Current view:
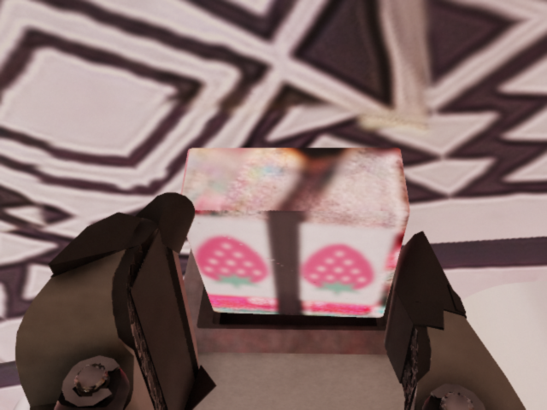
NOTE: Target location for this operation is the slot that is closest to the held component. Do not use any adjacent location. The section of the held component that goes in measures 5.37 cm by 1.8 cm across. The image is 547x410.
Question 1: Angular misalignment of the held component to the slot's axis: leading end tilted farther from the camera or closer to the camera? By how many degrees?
Farther, 15°
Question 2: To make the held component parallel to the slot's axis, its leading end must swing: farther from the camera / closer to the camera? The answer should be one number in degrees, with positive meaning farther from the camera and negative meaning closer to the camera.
-15
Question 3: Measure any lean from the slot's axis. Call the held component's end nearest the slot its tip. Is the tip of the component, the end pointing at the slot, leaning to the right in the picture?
No
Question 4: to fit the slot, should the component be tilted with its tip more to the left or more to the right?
right
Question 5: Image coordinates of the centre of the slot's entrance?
[298, 301]
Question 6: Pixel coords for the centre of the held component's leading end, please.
[297, 289]
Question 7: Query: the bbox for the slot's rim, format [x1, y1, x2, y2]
[211, 278, 386, 326]
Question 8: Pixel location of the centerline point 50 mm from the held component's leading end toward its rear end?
[308, 200]
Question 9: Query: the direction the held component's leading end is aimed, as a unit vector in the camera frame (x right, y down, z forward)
[-0.01, 0.57, 0.82]
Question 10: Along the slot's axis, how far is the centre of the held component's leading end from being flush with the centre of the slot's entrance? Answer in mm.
5.6 mm
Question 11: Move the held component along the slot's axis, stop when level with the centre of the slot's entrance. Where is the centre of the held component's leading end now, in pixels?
[297, 300]
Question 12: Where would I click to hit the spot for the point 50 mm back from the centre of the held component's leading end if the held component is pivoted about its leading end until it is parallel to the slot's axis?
[300, 162]
